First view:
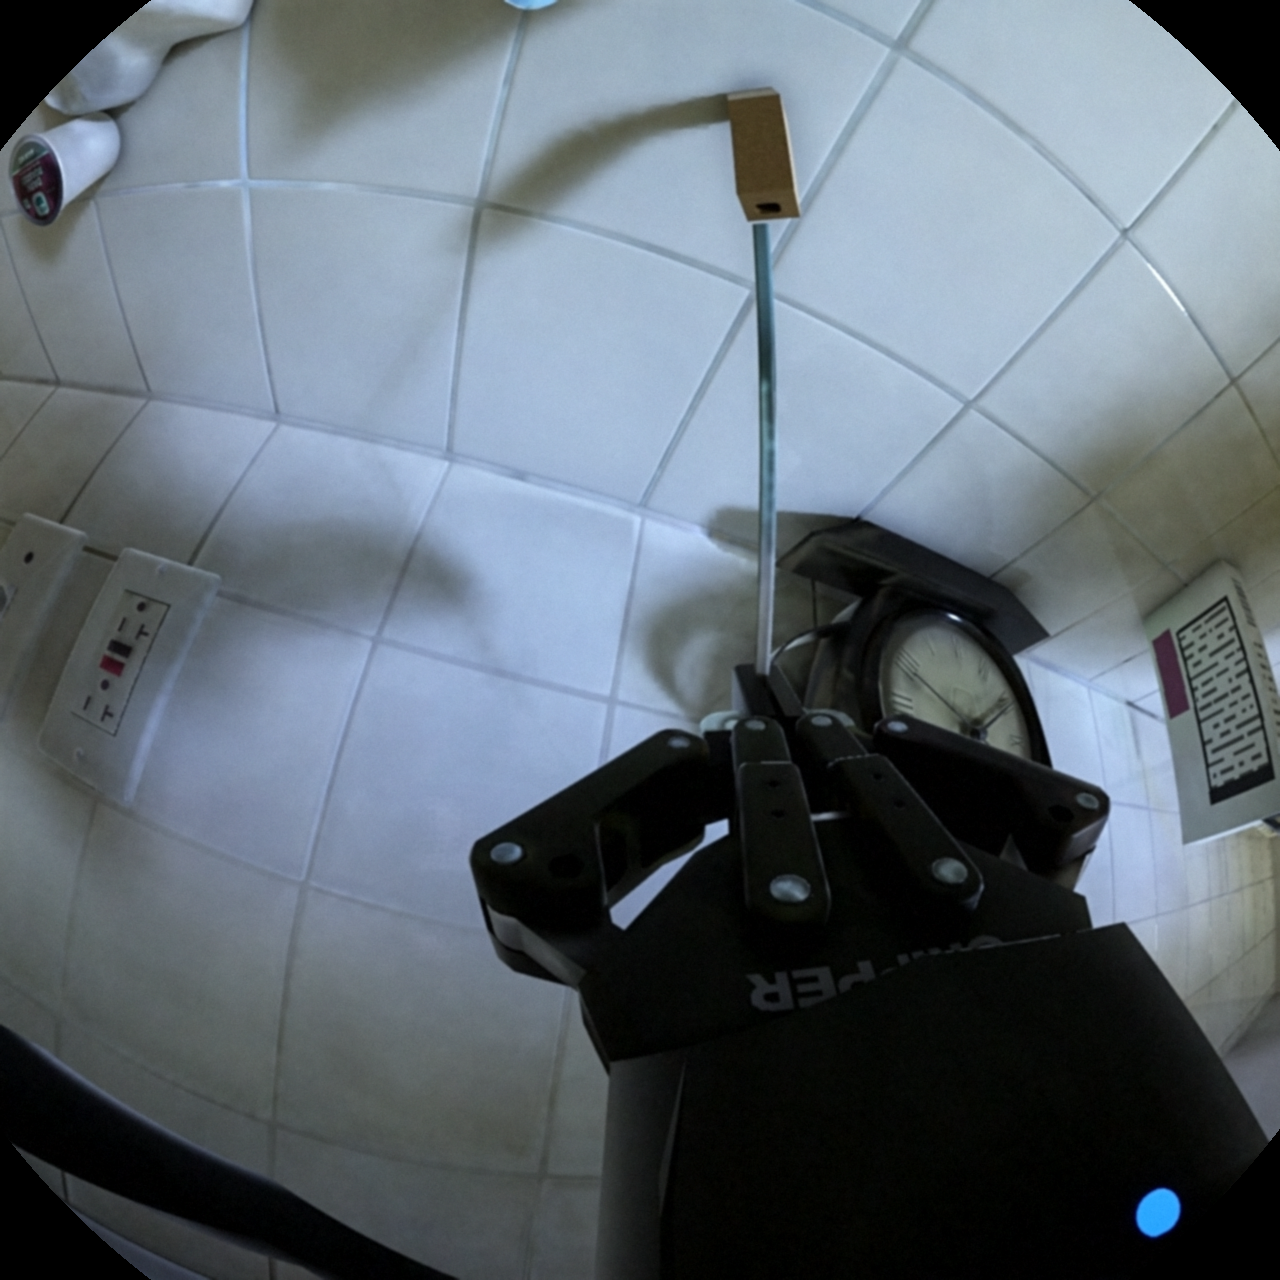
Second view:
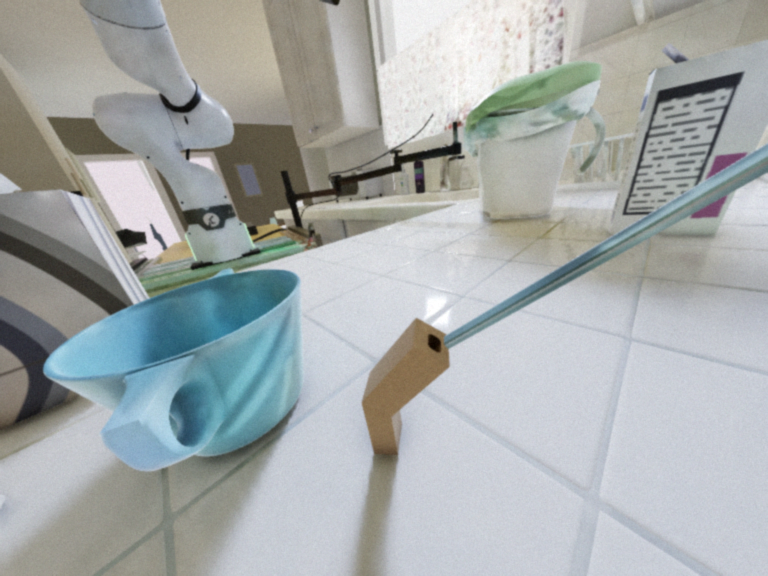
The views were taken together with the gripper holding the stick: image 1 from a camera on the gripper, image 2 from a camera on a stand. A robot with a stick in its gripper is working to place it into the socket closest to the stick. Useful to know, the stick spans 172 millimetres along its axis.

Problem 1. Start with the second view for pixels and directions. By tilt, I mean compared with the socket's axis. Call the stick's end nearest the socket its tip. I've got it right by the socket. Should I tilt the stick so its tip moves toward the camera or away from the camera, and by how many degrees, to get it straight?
Tip away from the camera, 3.8°
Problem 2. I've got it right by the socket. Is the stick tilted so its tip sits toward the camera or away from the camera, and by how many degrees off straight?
Tip toward the camera, 3.8°
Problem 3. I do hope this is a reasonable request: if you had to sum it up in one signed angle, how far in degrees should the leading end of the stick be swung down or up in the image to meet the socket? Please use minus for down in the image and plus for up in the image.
-11.6°
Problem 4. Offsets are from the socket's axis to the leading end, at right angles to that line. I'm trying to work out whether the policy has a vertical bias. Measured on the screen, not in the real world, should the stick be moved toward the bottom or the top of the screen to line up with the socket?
Top
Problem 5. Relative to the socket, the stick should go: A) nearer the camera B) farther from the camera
B
